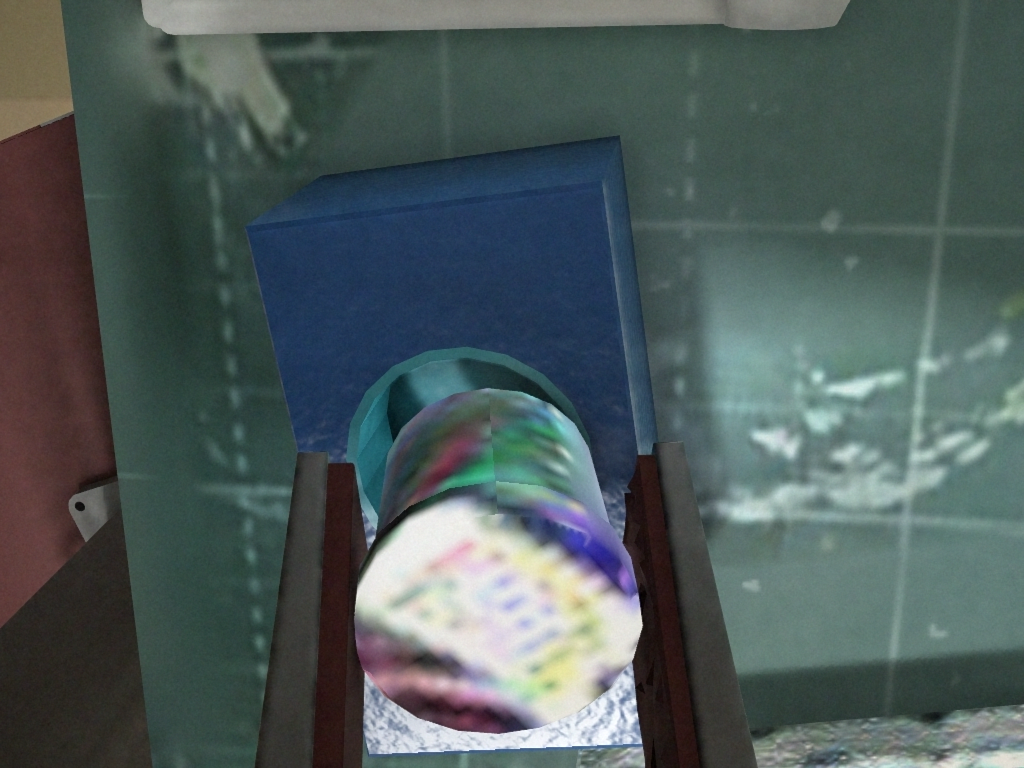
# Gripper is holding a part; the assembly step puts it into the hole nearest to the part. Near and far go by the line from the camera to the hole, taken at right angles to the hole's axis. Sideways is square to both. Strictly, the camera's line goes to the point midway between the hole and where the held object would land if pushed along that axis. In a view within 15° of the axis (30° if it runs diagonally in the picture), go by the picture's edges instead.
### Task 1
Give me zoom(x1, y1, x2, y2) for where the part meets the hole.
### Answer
zoom(240, 238, 770, 768)
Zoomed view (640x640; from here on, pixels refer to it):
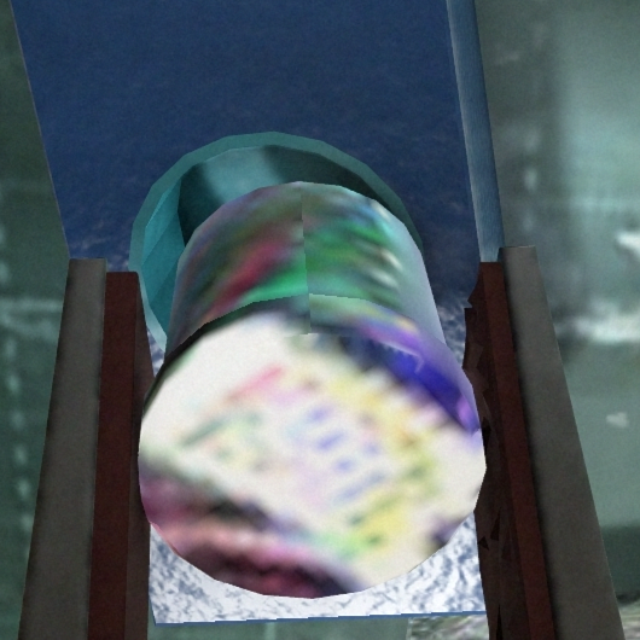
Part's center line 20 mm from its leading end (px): (307, 405)
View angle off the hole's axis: 27°
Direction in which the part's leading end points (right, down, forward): [-0.05, -0.51, 0.86]
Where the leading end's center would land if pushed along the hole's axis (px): (305, 274)
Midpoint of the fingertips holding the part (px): (303, 319)
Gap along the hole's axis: 3.8 mm
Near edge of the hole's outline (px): (324, 155)

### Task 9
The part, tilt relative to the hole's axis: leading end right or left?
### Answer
Left

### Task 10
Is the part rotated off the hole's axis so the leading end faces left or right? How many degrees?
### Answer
14° left

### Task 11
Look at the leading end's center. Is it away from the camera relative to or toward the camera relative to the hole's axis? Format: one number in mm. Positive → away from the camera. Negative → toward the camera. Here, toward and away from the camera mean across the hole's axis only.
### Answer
-1.5

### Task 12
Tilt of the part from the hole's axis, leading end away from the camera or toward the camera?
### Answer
Toward

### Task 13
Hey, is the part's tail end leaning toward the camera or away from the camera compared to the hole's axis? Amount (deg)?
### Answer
6° away
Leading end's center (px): (300, 288)
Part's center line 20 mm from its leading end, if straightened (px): (267, 374)
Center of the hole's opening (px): (276, 275)
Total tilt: 15°
